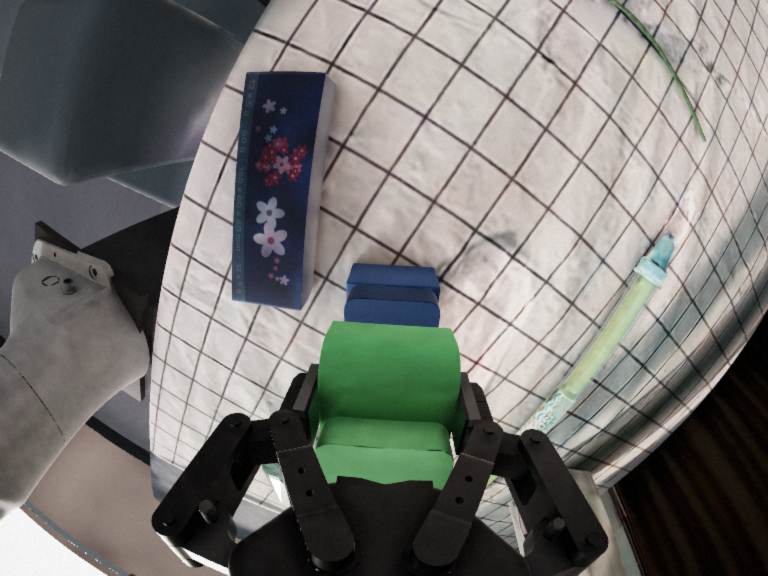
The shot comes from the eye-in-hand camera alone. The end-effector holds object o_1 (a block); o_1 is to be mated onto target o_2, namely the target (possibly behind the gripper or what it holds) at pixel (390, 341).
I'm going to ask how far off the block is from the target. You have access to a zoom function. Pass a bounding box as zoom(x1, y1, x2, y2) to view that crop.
zoom(260, 210, 550, 500)
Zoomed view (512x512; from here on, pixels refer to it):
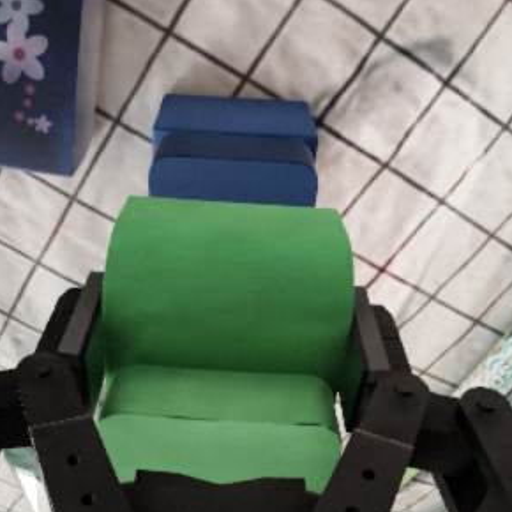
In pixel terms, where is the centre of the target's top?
(230, 232)
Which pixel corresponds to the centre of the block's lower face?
(226, 294)
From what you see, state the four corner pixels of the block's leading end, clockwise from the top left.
(127, 194), (338, 208), (312, 376), (128, 365)
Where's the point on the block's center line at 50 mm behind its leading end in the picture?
(221, 396)
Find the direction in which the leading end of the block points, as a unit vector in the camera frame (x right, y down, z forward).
[0.03, -0.25, 0.97]
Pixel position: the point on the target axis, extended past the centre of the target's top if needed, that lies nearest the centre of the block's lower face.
(228, 295)
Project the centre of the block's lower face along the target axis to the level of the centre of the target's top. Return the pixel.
(228, 231)
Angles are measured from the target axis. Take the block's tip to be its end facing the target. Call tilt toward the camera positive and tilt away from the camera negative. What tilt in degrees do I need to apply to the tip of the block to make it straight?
+9.9°
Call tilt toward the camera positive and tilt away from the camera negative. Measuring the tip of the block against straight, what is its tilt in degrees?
-9.9°
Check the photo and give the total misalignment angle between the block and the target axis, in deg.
9.9°
